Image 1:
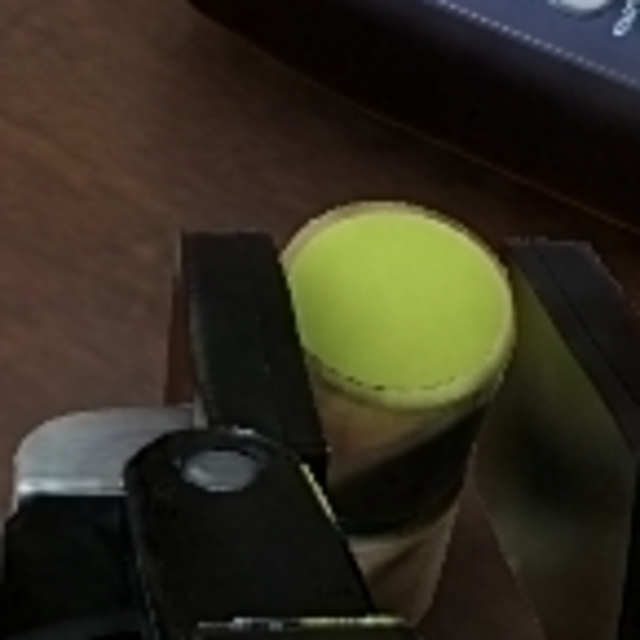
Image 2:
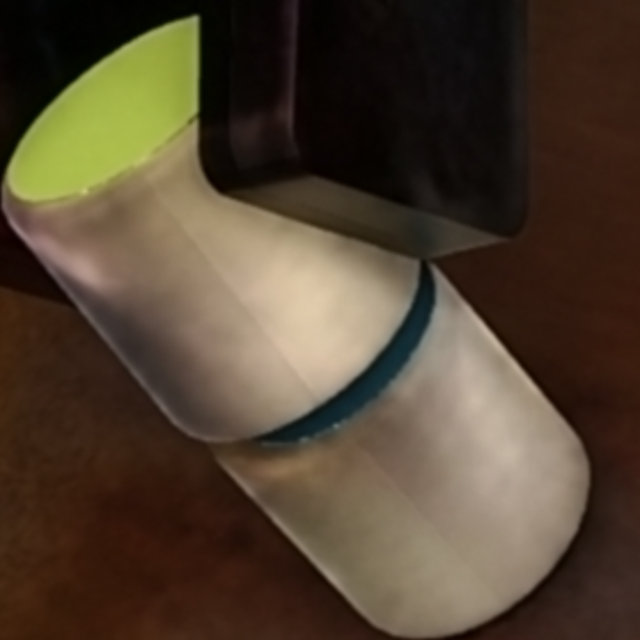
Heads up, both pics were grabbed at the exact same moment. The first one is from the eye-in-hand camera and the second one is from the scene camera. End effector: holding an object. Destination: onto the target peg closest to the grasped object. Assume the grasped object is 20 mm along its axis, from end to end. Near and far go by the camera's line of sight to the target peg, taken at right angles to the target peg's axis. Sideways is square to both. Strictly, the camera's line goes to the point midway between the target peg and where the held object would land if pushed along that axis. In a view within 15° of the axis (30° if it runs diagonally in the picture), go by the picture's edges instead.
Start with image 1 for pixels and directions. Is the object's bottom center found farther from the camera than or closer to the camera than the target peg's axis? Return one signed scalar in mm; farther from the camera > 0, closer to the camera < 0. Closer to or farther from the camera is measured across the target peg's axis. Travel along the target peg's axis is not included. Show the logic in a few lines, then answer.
Image 1: bottom at (356, 423), target peg at (357, 441)
Image 2: bottom at (298, 339), target peg at (314, 350)
Let g be the gap along the axis, d the offset away from image 1's camera, and s the offset to the right in image 1
s ≈ -0.4 mm
In image 1 it looks 1.4 mm out along the axis: 0.58 g + 0.81 d = 1.4
In image 2 it looks 1.2 mm out along the axis: 0.83 g - 0.25 d + 0.49 s = 1.2
Solving: g = 1.8 mm, d = 0.4 mm
Final answer: 0.4
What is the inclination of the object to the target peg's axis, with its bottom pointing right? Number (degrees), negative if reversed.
-3
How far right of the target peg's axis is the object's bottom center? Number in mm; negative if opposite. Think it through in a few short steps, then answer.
Bottom at (356, 423), target peg at (357, 441)
Gap along the axis ≈ 1.7 mm
Pushed straight on, it lands at (354, 436)
Its miss has a component of 4.4 px left
Scale that way ≈ 12.42 px/mm
Offset = 4.4 / 12.42 = 0.4 mm
Final answer: -0.4
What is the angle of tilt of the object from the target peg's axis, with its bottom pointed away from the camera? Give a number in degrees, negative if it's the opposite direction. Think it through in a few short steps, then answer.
Bottom at (356, 423)
10 mm back along its center line: (376, 361)
If it were straight, that would be at (371, 349)
The difference has a component of 9.7 px closer to the camera
At about 10.2 px/mm, that's 9.7 / 10.2 = 1.0 mm
Its upper end leans asin(1.0 / 10) = 6° that way, so its bottom points farther from the camera
Final answer: 6
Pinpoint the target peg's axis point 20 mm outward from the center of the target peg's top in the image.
(388, 288)
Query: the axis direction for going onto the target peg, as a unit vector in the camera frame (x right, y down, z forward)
[-0.04, 0.69, 0.72]
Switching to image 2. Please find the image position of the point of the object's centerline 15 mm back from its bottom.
(161, 163)
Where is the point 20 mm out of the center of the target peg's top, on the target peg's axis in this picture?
(126, 139)
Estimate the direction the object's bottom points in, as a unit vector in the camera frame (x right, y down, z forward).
[0.55, 0.70, 0.44]
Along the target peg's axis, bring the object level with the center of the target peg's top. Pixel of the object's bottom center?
(314, 356)
